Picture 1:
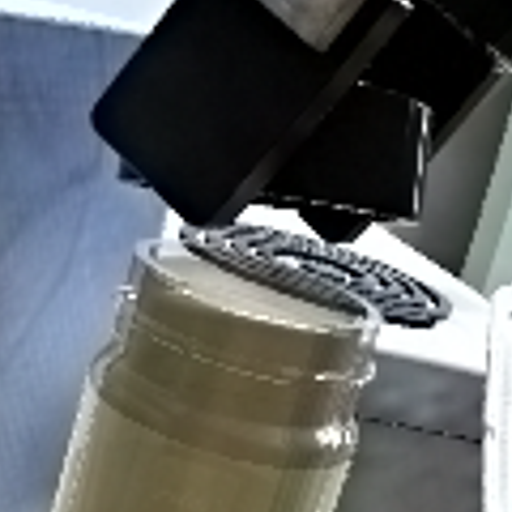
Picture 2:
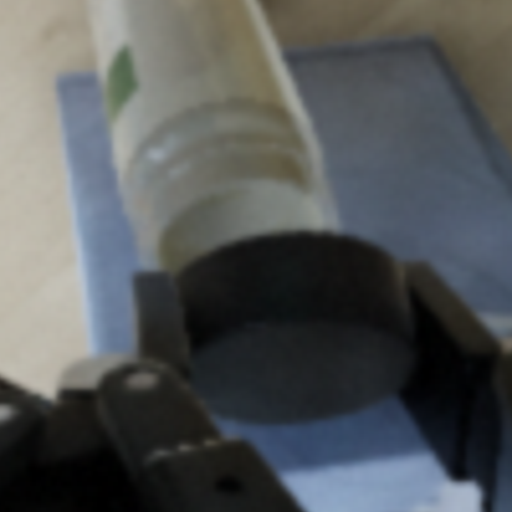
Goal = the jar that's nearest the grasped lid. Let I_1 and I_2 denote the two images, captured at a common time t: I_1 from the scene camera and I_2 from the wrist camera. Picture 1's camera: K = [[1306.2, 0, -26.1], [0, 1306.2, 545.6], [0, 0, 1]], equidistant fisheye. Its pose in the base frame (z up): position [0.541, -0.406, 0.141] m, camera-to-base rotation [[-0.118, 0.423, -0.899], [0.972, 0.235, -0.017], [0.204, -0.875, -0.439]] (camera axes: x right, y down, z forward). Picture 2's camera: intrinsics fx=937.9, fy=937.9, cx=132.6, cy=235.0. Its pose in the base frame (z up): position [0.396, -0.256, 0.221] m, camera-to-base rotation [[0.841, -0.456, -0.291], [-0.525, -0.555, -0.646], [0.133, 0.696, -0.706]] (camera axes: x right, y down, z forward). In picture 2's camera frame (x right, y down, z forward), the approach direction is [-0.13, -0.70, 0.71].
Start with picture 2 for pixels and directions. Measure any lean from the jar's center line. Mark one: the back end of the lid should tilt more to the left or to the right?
right
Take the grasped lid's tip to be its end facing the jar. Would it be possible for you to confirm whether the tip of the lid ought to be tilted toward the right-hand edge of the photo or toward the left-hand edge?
It ought to be tilted toward the left-hand edge.
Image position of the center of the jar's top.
(242, 252)
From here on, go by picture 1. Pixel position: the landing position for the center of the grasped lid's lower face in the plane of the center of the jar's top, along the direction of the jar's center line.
(246, 282)
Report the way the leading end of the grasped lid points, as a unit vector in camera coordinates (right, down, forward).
[-0.11, 0.96, 0.25]
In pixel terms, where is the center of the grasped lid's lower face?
(268, 202)
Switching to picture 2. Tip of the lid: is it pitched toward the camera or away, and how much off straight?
Toward, 9°
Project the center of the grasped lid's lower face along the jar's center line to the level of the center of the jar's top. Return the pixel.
(267, 249)
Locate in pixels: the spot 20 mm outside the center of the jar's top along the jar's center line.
(268, 336)
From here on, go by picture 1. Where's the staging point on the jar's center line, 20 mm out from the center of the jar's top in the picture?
(297, 143)
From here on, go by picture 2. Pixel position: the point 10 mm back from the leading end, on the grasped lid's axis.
(289, 347)
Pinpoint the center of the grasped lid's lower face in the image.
(283, 296)
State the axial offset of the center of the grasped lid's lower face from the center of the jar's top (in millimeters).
11.6 mm
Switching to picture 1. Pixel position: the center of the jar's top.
(259, 280)
